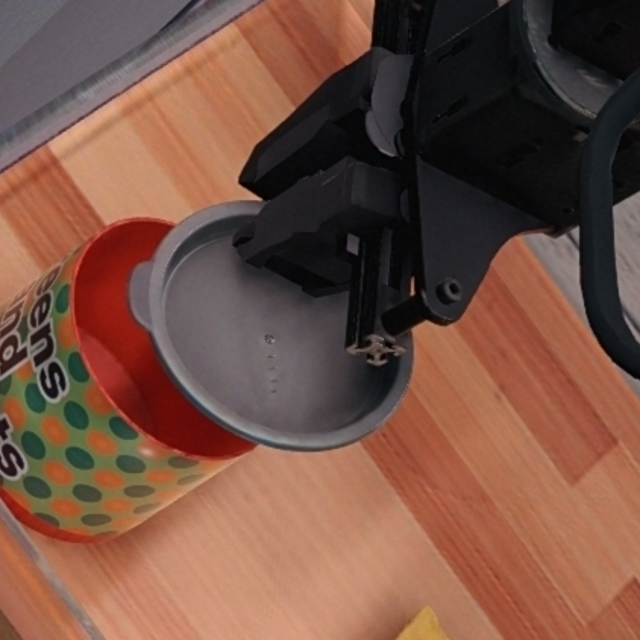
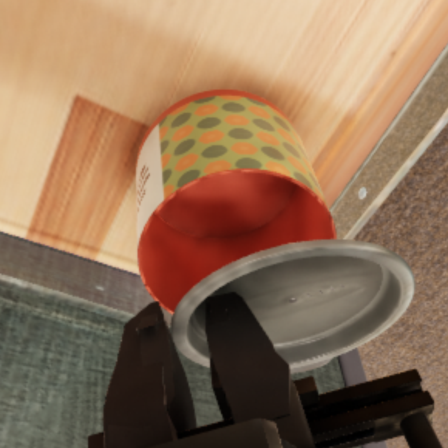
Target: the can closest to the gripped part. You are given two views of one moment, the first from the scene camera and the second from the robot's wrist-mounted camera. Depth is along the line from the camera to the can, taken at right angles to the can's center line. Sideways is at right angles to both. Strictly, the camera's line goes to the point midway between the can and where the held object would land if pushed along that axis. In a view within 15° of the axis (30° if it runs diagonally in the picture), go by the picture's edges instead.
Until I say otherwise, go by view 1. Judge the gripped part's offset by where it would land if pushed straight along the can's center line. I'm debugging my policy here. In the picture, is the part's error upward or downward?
Downward
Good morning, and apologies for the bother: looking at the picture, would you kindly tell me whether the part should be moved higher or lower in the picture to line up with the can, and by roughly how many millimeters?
Higher, by 12 mm
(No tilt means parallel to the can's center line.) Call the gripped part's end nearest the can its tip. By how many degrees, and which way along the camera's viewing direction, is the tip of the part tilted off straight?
11° away from the camera
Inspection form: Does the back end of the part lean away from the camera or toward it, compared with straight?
The back end leans 11° toward the camera.
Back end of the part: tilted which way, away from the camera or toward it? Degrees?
Toward the camera, 11°
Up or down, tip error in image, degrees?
Down 12°
